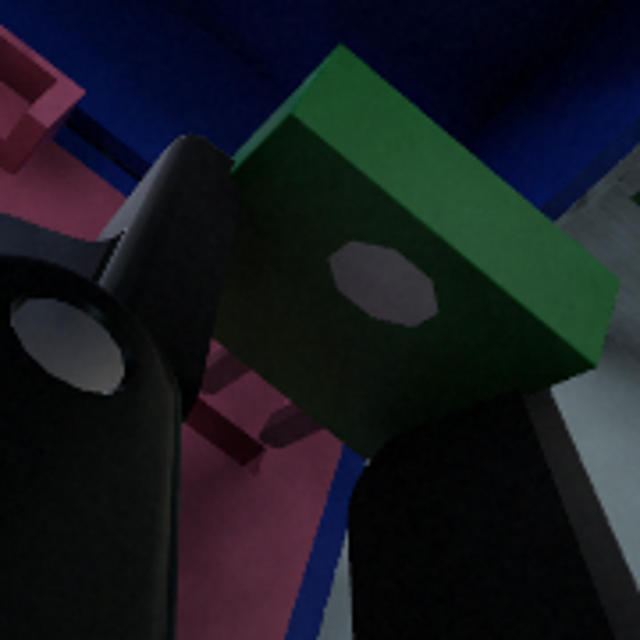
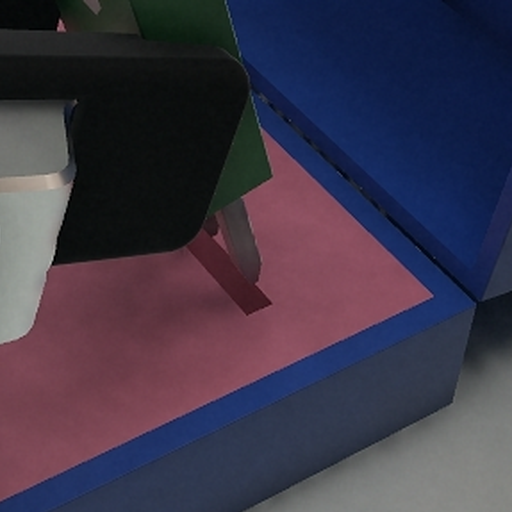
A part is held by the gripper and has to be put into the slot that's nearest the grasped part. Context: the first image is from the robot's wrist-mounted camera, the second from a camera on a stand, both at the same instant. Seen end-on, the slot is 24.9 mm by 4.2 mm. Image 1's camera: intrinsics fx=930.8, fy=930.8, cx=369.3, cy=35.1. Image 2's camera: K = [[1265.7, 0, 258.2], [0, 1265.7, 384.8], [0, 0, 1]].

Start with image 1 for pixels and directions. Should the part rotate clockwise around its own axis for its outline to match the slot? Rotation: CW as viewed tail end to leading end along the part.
No
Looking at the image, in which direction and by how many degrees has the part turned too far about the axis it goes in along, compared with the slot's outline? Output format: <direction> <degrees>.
clockwise 1.9
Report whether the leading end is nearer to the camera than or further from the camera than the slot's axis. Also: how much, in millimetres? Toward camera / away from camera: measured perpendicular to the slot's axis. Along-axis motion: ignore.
Further, 0.6 mm
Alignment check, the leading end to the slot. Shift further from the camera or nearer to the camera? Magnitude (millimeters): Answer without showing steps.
Nearer, 0.6 mm
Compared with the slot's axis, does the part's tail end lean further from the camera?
No
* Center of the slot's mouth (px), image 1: (179, 400)
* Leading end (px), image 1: (196, 385)
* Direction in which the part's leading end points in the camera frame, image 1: [-0.51, 0.52, 0.69]
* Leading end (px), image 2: (212, 233)
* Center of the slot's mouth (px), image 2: (208, 251)
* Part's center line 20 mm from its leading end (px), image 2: (174, 124)
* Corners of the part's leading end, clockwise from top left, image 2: (166, 189), (178, 182), (262, 280), (250, 288)
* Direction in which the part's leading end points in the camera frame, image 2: [0.19, 0.53, 0.82]
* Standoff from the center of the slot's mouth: 3.2 mm
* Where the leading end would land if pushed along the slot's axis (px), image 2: (212, 251)
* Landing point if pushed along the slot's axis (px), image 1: (182, 398)
